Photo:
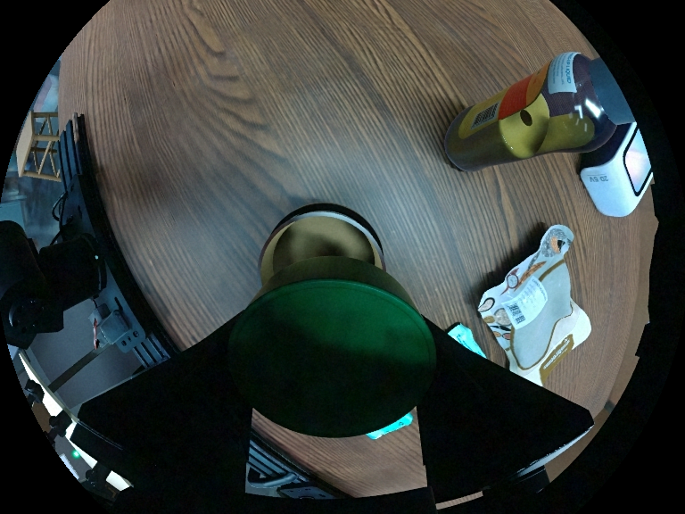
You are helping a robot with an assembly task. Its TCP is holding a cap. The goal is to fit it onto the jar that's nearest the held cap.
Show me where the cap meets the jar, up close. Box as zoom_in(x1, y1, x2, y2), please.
zoom_in(140, 160, 430, 450)
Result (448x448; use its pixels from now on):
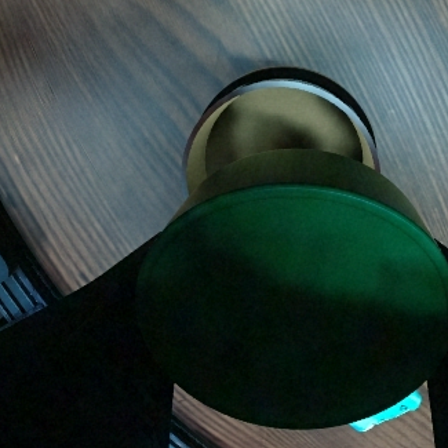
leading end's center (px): (297, 280)
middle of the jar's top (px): (279, 184)
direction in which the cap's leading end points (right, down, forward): [-0.01, -0.23, 0.97]
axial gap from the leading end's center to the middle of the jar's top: 21.9 mm
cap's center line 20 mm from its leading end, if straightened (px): (297, 331)
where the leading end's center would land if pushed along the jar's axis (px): (298, 241)
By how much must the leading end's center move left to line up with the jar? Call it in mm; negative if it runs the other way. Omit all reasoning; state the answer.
7.0
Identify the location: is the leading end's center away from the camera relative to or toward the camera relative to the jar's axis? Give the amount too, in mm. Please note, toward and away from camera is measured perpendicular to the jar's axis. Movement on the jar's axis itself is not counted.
away, 17.7 mm
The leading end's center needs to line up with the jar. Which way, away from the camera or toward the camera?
toward
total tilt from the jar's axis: 1°
